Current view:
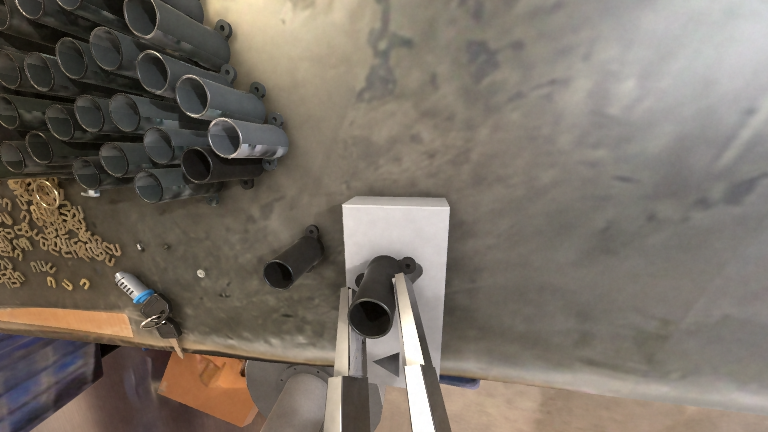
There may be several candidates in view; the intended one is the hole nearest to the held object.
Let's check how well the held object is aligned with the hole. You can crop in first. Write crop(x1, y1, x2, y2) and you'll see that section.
crop(340, 230, 460, 350)
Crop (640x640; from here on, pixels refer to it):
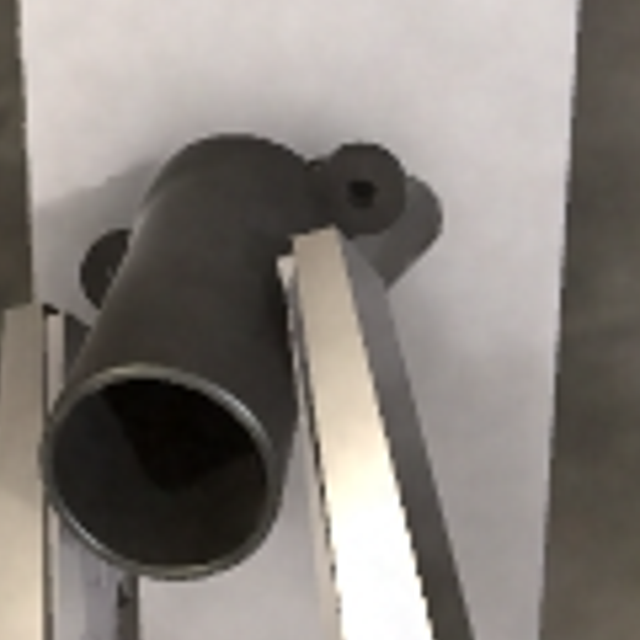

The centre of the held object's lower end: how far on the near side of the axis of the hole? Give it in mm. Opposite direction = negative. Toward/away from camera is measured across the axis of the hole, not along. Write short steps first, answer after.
Leading end at (241, 226), hole at (266, 263)
Gap along the axis ≈ 0.5 mm
Pushed straight in, it lands at (242, 224)
Its miss has a component of 29.8 px to the near side
Scale that way ≈ 7.41 px/mm
Offset = 29.8 / 7.41 = 4.0 mm
Answer: 4.0
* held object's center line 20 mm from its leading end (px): (211, 318)
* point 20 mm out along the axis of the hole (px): (239, 360)
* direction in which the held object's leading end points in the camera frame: [0.17, -0.25, 0.95]
